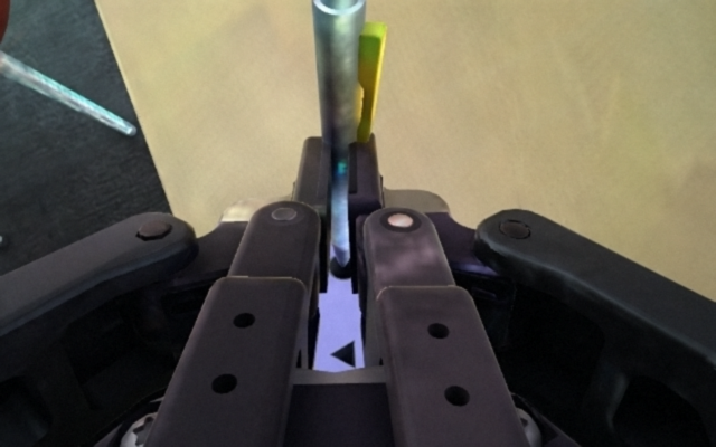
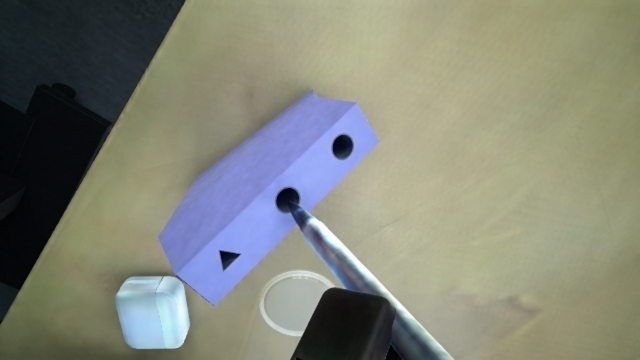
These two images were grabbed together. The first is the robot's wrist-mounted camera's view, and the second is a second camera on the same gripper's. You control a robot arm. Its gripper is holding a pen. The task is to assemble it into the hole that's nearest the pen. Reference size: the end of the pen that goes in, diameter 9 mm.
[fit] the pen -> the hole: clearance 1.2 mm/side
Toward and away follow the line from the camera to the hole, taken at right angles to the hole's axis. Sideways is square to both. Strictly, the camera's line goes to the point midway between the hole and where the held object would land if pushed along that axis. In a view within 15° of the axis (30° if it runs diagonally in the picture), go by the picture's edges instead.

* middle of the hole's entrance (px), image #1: (343, 266)
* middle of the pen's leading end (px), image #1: (343, 266)
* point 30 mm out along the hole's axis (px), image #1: (344, 225)
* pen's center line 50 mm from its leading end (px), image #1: (342, 210)
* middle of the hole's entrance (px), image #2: (287, 200)
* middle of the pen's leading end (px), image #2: (287, 201)
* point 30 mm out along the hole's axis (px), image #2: (322, 222)
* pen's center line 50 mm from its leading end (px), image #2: (336, 256)
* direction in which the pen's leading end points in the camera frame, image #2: [-0.39, -0.32, 0.86]
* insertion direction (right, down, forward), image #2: [-0.50, -0.24, 0.83]
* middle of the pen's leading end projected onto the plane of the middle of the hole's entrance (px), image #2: (286, 200)
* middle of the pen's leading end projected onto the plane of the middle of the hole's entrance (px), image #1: (343, 267)
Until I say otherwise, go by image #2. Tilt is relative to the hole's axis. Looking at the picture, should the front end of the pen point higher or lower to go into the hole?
lower
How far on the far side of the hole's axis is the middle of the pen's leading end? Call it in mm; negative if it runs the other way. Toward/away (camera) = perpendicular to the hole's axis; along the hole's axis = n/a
0
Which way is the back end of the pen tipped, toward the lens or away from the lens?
Toward the lens
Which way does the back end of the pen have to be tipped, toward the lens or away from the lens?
Away from the lens
